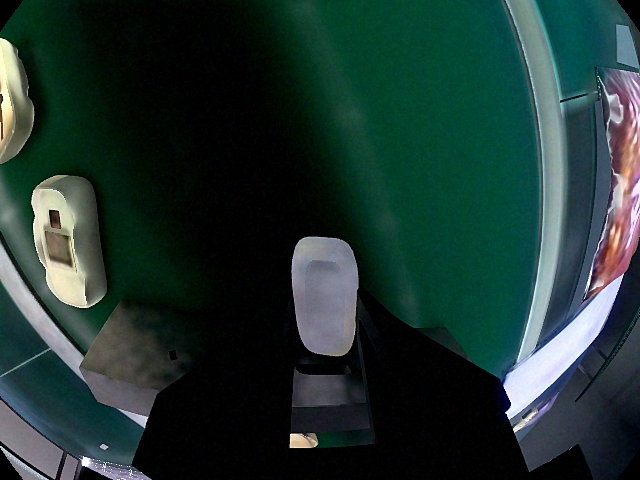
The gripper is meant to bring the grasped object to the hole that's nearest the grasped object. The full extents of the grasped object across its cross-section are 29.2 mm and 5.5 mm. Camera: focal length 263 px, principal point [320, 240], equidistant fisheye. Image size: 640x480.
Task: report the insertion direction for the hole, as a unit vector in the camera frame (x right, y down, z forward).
[-0.23, 0.91, 0.35]
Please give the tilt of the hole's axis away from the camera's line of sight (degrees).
42
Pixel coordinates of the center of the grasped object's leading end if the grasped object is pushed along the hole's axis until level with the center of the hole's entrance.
[322, 361]
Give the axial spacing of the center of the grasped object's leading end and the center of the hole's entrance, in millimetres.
8
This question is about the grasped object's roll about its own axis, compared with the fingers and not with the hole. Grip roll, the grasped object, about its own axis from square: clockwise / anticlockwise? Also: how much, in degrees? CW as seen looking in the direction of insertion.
13 deg clockwise
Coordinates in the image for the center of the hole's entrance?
[323, 369]
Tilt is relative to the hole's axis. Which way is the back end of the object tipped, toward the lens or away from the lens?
Toward the lens
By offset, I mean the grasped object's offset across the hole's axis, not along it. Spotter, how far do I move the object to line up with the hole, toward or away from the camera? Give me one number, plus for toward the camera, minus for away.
+6 mm
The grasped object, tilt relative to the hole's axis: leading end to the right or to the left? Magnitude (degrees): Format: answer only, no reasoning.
12 deg right
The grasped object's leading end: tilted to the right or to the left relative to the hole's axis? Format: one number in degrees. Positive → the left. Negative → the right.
-12
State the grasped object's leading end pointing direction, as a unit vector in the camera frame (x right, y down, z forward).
[0.03, 0.87, 0.49]
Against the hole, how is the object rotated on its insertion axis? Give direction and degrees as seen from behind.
Clockwise 22°
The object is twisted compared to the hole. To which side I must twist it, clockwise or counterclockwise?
Counterclockwise
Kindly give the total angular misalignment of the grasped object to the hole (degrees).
17
